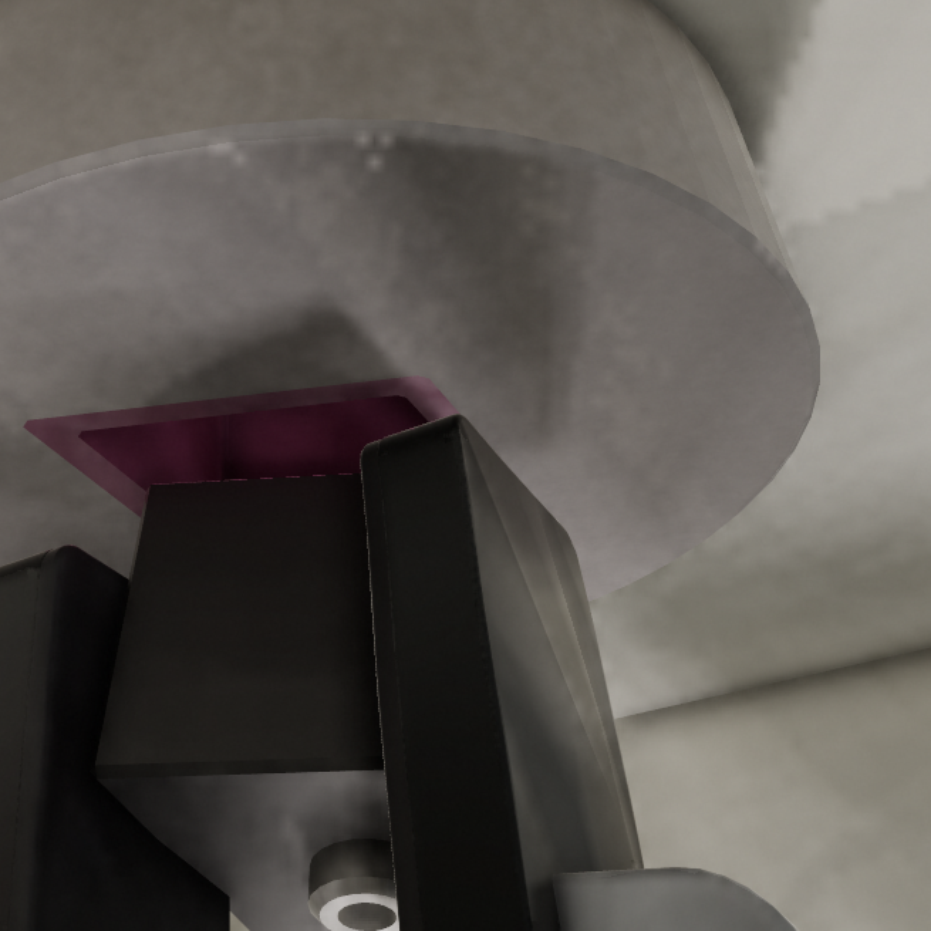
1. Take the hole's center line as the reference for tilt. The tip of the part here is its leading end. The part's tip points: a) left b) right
b
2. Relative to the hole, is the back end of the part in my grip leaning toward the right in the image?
No
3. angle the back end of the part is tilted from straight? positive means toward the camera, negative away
+14°
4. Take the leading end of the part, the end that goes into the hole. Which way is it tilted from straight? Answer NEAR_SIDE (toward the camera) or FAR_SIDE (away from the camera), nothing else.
FAR_SIDE
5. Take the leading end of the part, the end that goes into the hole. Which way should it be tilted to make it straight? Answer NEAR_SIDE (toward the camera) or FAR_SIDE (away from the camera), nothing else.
NEAR_SIDE
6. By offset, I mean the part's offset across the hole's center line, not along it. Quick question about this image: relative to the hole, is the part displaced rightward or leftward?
It's displaced rightward.
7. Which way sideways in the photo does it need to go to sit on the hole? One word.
left
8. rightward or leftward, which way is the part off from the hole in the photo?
rightward
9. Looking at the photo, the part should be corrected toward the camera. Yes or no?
Yes
